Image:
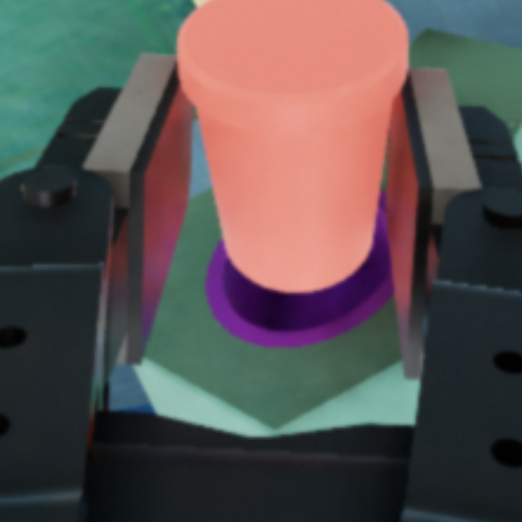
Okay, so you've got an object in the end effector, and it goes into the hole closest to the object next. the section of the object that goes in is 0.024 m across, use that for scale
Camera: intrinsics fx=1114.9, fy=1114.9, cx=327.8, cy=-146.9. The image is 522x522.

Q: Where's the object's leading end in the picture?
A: (299, 240)
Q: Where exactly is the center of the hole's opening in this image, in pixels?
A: (308, 256)
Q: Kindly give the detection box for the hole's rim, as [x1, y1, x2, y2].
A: [223, 191, 396, 331]
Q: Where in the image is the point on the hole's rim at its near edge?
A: (333, 321)
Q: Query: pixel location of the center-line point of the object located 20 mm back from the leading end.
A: (295, 121)
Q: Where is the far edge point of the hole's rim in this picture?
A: (287, 200)
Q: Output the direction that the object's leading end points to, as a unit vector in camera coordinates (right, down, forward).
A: [0.01, 0.92, 0.40]
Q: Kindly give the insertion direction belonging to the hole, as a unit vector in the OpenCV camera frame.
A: [0.26, 0.87, 0.41]
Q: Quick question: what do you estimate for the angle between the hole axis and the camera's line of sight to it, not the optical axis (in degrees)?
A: 47
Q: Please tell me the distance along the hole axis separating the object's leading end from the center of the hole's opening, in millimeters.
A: 14.2
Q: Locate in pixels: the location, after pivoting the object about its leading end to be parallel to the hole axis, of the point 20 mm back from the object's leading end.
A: (257, 128)
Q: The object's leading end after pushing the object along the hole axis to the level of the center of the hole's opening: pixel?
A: (326, 312)
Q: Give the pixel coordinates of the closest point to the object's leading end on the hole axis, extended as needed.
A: (282, 186)
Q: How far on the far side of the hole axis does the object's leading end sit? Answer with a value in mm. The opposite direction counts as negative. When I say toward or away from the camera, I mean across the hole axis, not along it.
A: -11.8
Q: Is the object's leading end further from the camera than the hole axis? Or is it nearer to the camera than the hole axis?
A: Nearer
